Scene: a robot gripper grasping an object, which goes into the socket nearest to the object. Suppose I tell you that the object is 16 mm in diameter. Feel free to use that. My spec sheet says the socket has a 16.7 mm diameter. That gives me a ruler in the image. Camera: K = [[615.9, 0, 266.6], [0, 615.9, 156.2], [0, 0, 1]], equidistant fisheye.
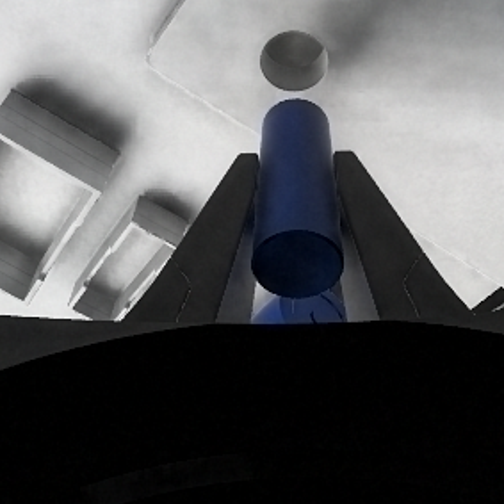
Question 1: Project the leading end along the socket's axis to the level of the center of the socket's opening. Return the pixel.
(295, 96)
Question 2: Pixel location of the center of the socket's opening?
(294, 62)
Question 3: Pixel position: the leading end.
(295, 127)
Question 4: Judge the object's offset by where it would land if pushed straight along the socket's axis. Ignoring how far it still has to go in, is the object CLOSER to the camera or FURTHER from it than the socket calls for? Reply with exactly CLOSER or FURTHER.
FURTHER
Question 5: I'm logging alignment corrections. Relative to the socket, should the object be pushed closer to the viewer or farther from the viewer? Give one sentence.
It should be pushed closer to the viewer.
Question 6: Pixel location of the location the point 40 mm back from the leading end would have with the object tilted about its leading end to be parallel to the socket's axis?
(296, 243)
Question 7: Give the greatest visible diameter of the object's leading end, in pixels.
67 px
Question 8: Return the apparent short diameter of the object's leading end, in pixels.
58 px
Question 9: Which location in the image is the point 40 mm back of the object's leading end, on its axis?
(297, 234)
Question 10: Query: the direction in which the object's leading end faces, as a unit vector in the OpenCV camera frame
[0.03, -0.53, 0.85]
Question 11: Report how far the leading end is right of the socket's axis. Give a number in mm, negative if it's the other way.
0.3
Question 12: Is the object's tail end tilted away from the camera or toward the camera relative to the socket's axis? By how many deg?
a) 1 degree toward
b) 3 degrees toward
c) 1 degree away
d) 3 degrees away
b
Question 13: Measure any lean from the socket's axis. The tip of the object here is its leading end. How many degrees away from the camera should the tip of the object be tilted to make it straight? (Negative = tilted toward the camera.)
-3°
